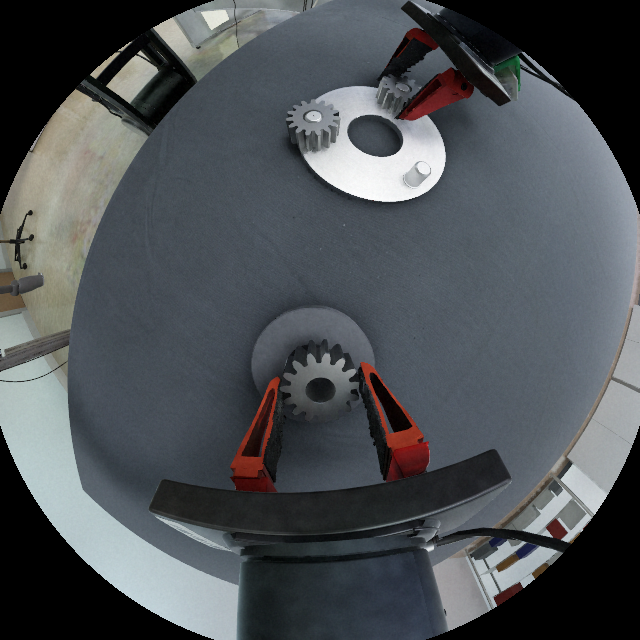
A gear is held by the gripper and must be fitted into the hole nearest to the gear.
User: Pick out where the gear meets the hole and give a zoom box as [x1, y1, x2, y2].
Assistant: [230, 280, 400, 450]
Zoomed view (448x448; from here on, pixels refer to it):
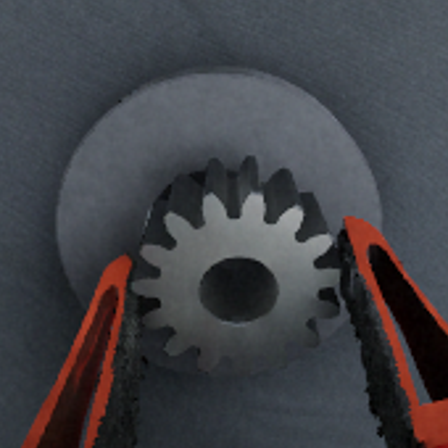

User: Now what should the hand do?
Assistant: Move the gear 5 mm left and 14 mm away from the camera. Then push it straight in.
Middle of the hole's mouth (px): (217, 240)
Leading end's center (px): (236, 241)
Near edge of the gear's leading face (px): (241, 154)
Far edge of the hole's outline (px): (214, 305)
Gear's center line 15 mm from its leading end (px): (237, 269)
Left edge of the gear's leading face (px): (146, 236)
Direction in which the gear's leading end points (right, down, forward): [-0.02, -0.19, 0.98]
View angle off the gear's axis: 24°
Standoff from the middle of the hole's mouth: 34 mm
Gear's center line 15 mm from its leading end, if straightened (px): (236, 267)
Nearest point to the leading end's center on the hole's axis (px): (213, 292)
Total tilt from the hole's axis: 2°
